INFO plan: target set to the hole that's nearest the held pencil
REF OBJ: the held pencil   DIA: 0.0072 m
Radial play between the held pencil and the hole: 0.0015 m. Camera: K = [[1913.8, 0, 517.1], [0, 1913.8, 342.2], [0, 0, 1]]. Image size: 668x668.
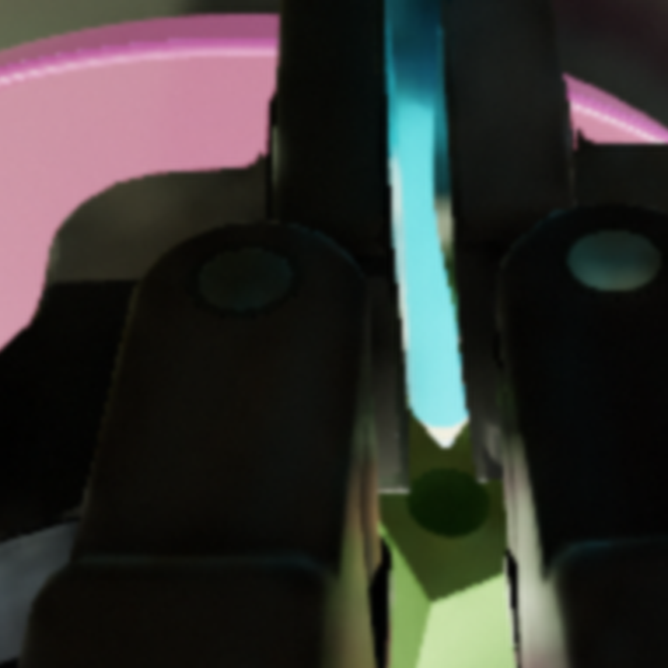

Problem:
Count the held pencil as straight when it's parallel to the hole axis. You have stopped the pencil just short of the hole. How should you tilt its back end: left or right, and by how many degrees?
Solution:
Right, 5°

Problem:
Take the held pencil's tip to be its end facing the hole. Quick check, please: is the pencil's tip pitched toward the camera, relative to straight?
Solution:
No

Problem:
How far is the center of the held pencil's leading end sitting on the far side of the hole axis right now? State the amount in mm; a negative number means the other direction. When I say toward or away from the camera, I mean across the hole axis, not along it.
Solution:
-3.2
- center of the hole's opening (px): (448, 502)
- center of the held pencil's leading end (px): (445, 443)
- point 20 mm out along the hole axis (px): (471, 399)
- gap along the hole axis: 15.2 mm
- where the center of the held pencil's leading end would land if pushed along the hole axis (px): (428, 520)
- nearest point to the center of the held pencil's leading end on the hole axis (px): (466, 425)
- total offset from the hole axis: 3.7 mm
